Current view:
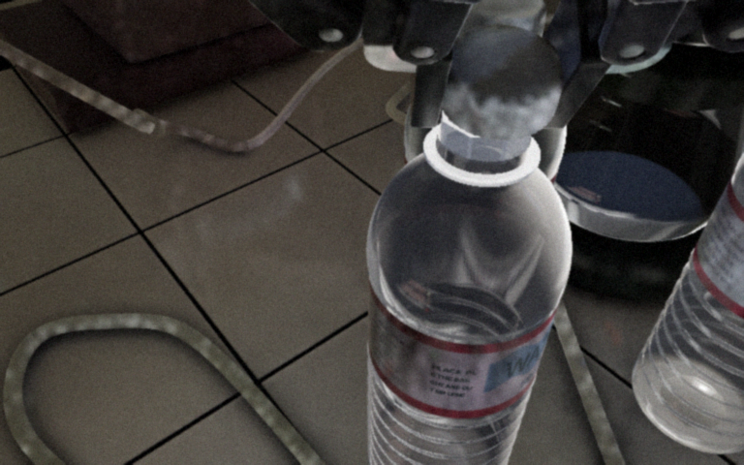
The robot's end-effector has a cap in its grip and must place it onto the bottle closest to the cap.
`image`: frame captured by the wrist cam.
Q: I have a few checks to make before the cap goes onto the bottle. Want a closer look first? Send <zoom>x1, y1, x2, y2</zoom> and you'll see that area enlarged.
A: <zoom>400, 10, 610, 220</zoom>
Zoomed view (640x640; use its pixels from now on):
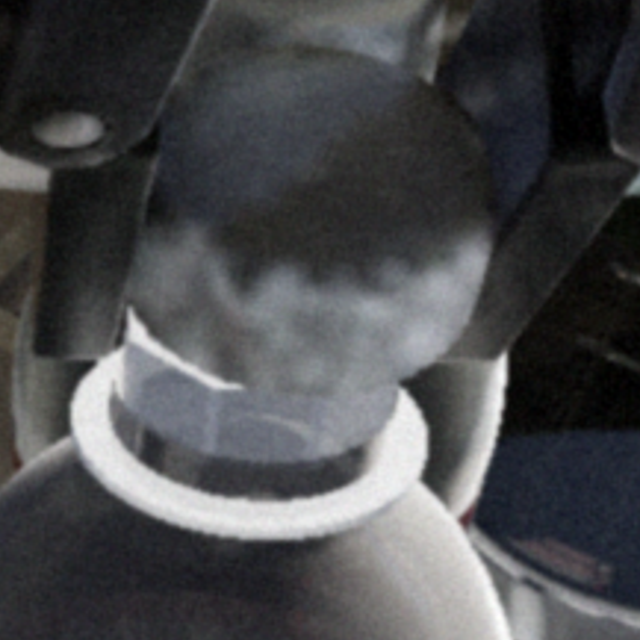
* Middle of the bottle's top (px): (263, 316)
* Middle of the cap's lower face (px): (292, 265)
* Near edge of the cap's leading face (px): (269, 398)
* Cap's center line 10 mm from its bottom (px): (314, 171)
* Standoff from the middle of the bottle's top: 6 mm
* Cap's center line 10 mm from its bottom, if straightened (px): (310, 152)
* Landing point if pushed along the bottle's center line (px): (281, 330)
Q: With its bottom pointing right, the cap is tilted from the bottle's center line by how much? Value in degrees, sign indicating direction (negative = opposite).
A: -3
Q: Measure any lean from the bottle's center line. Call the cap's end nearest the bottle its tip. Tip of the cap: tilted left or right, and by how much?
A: Left by 3°
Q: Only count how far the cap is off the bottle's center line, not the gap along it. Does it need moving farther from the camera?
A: Yes.
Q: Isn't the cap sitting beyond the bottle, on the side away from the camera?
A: No
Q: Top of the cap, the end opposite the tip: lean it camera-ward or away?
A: Away
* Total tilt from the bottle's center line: 14 degrees
